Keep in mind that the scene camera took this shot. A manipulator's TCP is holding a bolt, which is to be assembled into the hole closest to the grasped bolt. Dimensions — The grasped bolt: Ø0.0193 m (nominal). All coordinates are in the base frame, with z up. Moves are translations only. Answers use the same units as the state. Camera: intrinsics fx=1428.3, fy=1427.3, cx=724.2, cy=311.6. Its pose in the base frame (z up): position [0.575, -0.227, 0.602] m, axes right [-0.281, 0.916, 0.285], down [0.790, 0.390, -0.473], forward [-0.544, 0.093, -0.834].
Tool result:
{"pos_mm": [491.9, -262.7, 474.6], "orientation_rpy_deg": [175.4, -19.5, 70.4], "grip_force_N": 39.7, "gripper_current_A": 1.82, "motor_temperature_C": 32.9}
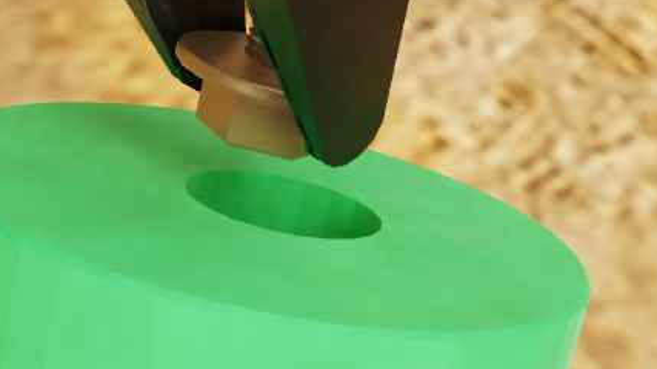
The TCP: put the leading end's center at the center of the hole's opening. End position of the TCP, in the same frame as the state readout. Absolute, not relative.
[492.6, -259.5, 465.2]
